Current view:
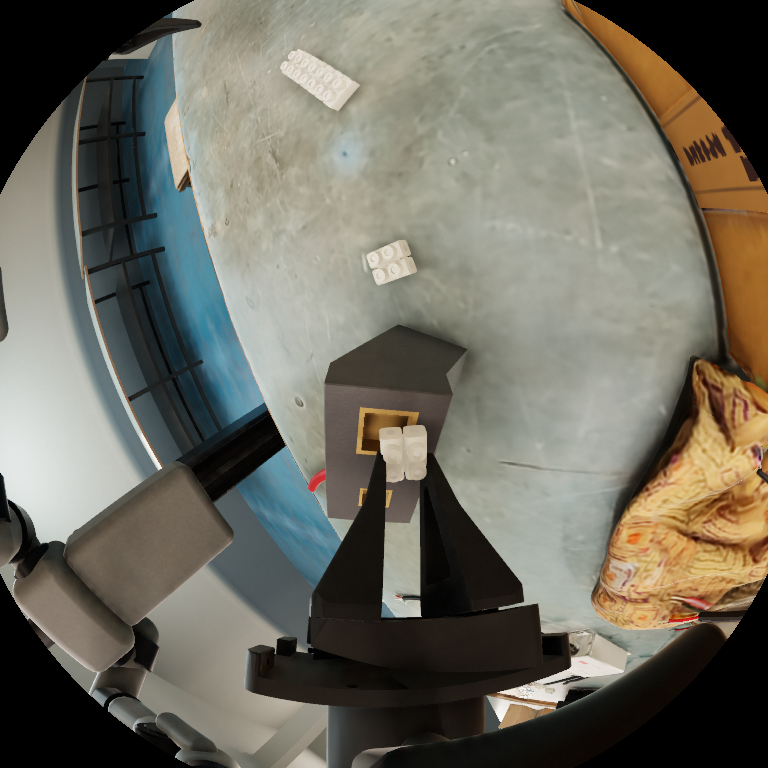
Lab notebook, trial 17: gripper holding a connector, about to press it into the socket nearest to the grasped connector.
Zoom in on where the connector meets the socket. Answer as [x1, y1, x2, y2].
[340, 360, 470, 490]
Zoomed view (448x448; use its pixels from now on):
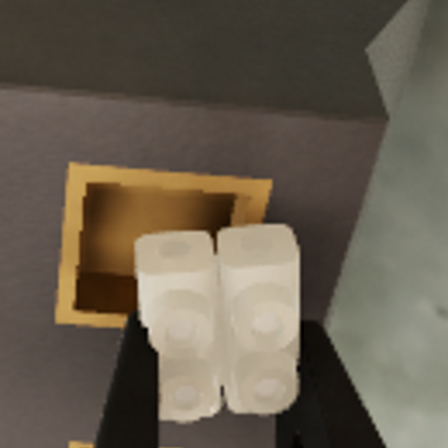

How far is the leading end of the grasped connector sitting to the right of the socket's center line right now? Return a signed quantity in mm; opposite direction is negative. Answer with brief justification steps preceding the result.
Leading end at [215, 302], socket at [157, 256]
Gap along the axis ≈ 4.6 mm
Pushed straight in, it lands at [214, 279]
Its miss has a component of 55.1 px right
Scale that way ≈ 7.1 px/mm
Offset = 55.1 / 7.1 = 7.8 mm
So: +7.8

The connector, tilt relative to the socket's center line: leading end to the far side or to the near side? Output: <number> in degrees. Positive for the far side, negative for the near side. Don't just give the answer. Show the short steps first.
Leading end at [215, 302]
10 mm back along its center line: [222, 343]
If it were straight, that would be at [220, 355]
The difference has a component of 10.4 px to the near side
At about 5.0 px/mm, that's 10.4 / 5.0 = 2.1 mm
Its tail end leans asin(2.1 / 10) = 12° that way, so its leading end points to the far side
So: +12

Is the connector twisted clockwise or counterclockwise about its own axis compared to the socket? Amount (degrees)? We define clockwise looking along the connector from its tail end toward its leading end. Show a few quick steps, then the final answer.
Across its leading end, its midline runs from [142, 307] to [288, 295]
Matched to the socket, that would run from [142, 296] to [287, 306]
So it's rolled about 10° counterclockwise
So: Counterclockwise, 10 degrees

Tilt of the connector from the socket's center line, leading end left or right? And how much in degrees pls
Left, 2 degrees

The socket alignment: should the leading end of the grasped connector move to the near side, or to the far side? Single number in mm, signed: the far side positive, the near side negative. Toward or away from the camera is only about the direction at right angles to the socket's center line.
-5.0

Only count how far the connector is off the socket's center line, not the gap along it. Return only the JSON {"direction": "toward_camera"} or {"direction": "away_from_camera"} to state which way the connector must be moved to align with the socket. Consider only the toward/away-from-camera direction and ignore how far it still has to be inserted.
{"direction": "toward_camera"}
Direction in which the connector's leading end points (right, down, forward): [-0.04, -0.36, 0.93]
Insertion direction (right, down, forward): [-0.01, -0.55, 0.84]
